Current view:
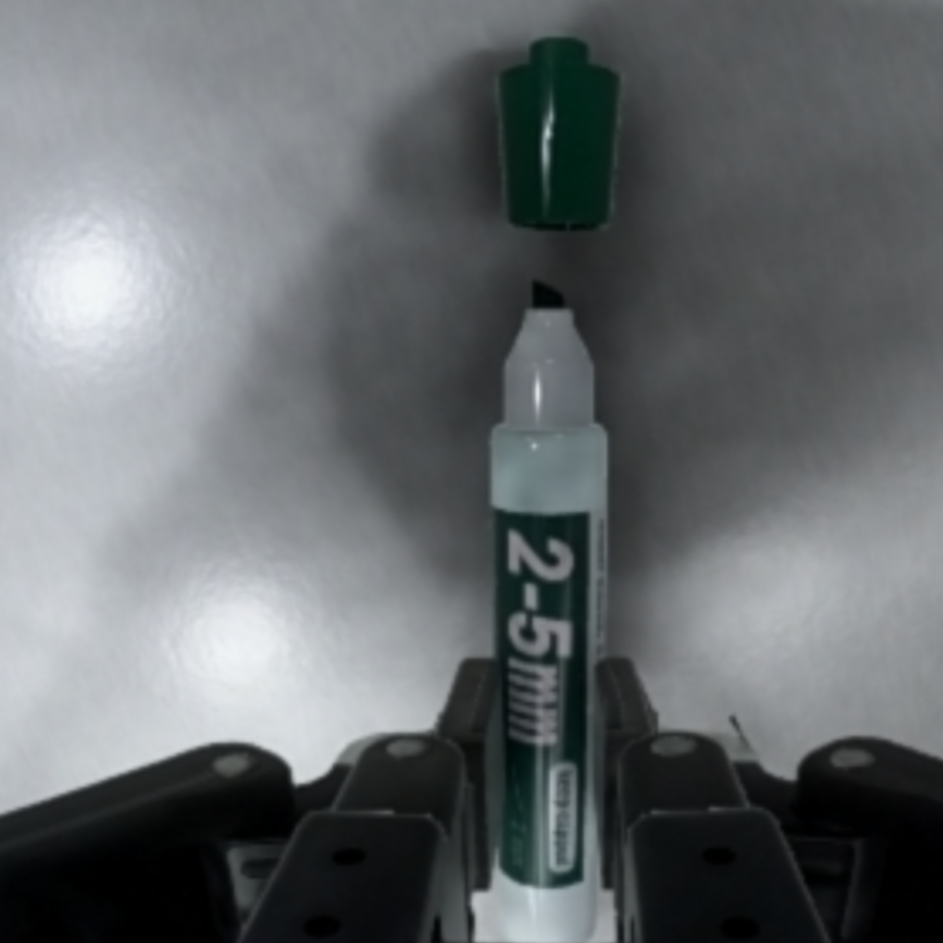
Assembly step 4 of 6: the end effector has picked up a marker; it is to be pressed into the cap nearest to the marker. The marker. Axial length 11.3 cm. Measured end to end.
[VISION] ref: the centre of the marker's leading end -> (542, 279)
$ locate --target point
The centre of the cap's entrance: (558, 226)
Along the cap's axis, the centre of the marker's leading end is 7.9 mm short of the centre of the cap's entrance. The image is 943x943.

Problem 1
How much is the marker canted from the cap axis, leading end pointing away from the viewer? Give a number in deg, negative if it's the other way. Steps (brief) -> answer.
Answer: If it were straight, the marker would be seen about 89° from end-on
It's seen about 85° from end-on
Its tail end leans 89 - 85 = 4° toward the viewer, so its leading end points away from the viewer
So: 4

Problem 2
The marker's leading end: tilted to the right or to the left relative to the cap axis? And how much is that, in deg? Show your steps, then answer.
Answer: Leading end at (542, 279)
50 mm back along its center line: (543, 606)
If it were straight, that would be at (539, 598)
The difference has a component of 3.7 px to the right
At about 6.33 px/mm, that's 3.7 / 6.33 = 0.6 mm
Its tail end leans asin(0.6 / 50) = 1° that way, so its leading end points to the left
So: left, 1°
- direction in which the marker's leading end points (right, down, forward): [-0.01, -0.98, -0.18]
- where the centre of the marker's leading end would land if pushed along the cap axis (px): (542, 226)
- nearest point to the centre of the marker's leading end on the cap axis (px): (557, 279)
